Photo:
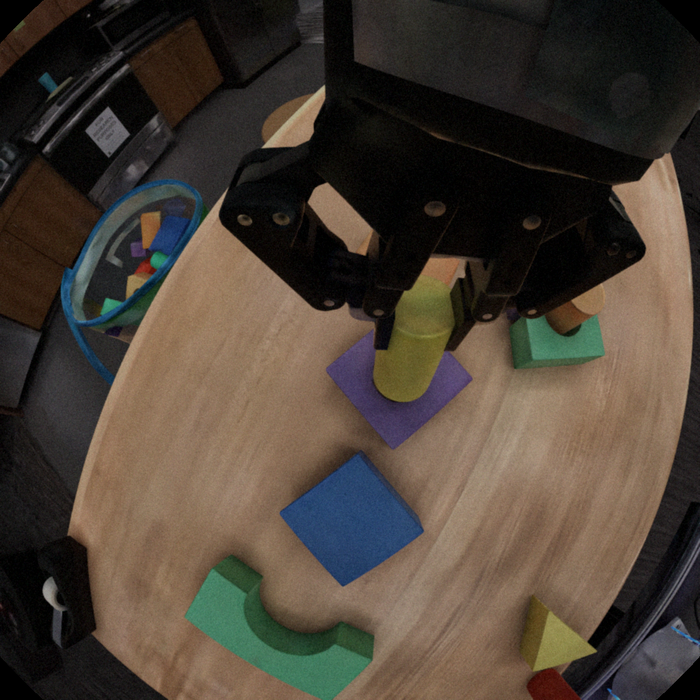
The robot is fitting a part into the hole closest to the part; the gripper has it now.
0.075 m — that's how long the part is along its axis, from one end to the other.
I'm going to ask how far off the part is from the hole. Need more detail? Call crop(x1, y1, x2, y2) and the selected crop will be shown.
crop(300, 270, 480, 450)
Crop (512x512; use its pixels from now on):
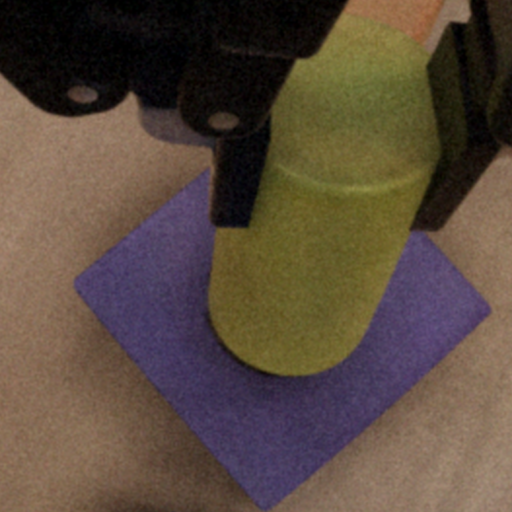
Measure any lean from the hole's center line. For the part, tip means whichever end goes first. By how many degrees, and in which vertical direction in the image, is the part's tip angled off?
18° down
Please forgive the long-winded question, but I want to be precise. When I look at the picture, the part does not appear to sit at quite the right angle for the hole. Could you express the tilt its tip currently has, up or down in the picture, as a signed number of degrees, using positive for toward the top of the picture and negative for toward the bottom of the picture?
-18°
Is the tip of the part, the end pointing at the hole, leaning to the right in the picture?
No
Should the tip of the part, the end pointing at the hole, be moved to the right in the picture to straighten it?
Yes
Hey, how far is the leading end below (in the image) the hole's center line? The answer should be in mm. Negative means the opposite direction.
+2.7
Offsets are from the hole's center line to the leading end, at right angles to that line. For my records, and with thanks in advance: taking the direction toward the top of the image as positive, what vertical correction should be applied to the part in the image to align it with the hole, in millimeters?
+2.7 mm
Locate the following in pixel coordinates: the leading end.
[289, 301]
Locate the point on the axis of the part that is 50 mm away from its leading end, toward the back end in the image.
[323, 180]
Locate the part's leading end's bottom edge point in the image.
[295, 377]
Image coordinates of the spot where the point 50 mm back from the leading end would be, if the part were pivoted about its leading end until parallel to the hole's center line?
[304, 258]
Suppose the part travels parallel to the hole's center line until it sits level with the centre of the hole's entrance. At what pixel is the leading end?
[287, 308]
